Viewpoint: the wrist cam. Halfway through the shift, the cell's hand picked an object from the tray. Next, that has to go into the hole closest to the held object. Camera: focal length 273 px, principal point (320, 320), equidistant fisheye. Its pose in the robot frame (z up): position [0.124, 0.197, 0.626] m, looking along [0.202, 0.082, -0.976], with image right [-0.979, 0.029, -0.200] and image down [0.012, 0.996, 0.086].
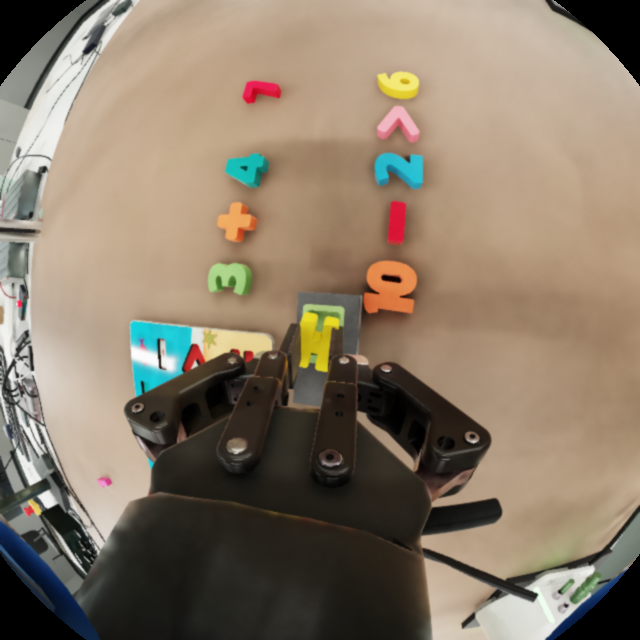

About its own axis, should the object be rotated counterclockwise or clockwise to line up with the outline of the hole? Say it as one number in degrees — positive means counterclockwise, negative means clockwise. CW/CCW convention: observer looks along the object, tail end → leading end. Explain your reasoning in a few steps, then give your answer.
Across its leading end, its midline runs from (300, 334) to (334, 341)
Matched to the hole, that would run from (300, 336) to (335, 338)
So it's rolled about 9° clockwise
Answer: +9
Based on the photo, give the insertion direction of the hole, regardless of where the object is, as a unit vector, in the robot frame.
[0.00, 0.00, -1.00]
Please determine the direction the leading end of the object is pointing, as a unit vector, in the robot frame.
[0.09, -0.32, -0.94]
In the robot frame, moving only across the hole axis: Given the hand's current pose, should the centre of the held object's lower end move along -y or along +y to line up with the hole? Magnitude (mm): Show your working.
Move right ≈ -0.2 mm, along [-1.00, 0.03, 0.00]
Move toward the bottom of the picture ≈ 0.5 mm, along [0.03, 1.00, 0.00]
y: -0.2 × 0.03 + 0.5 × 1.0 = 0.5 mm
Answer: 0.5 mm +y
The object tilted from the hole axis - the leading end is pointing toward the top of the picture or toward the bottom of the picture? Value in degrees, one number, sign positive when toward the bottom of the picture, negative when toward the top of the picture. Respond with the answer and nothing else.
-18
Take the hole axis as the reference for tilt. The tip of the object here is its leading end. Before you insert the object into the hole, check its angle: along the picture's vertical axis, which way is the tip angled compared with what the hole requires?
Up
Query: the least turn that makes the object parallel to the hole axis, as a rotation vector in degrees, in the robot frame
[18, 5, 0]
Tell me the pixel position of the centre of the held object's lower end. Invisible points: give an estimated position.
(317, 337)
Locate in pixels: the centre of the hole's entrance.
(321, 335)
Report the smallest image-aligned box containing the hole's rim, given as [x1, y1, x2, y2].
[304, 310, 340, 360]
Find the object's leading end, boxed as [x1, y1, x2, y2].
[296, 311, 340, 362]
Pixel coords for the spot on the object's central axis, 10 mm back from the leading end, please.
(315, 345)
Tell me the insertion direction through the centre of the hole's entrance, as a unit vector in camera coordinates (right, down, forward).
[0.20, -0.09, 0.98]
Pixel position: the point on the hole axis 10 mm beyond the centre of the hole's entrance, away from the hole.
(318, 337)
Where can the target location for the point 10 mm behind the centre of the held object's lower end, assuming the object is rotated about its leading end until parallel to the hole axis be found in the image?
(314, 340)
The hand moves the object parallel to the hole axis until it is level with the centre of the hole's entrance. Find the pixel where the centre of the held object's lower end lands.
(322, 334)
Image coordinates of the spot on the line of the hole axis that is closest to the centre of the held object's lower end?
(317, 338)
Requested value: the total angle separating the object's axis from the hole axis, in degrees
19
